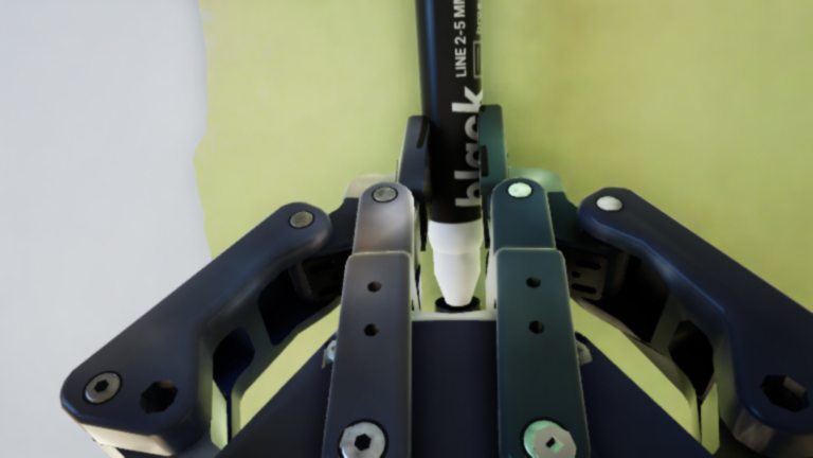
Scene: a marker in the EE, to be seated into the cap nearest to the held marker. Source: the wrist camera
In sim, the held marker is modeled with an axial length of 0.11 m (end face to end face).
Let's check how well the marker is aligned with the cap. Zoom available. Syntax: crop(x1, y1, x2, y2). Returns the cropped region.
crop(380, 150, 570, 340)
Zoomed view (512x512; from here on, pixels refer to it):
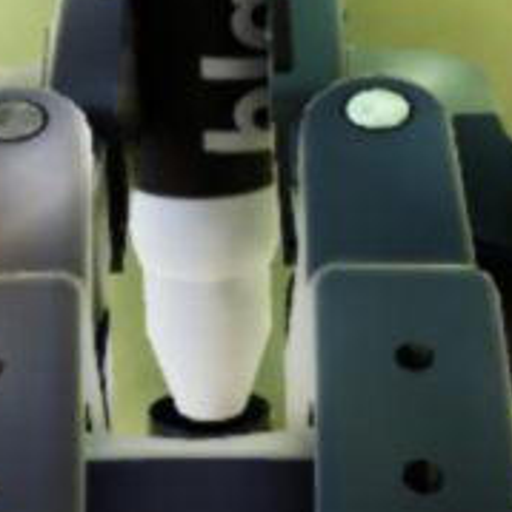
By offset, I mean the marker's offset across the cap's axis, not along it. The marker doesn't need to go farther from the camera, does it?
Yes, it does.
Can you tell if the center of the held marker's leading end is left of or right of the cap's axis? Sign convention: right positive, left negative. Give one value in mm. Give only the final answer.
+0.3
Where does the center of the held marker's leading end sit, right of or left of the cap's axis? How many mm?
0.3 mm right
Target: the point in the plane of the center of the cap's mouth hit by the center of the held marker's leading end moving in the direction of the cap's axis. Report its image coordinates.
(211, 416)
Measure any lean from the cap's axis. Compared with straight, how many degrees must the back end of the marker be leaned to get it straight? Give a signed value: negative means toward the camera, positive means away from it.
+4.9°
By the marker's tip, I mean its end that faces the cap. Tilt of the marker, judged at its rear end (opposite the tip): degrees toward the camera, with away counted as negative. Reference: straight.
4.9°
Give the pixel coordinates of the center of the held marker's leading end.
(211, 405)
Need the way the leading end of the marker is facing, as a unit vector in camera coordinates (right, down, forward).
[0.06, 0.95, 0.30]
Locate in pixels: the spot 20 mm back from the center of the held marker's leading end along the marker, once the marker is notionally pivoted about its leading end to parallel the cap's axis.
(202, 243)
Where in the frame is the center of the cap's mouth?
(209, 411)
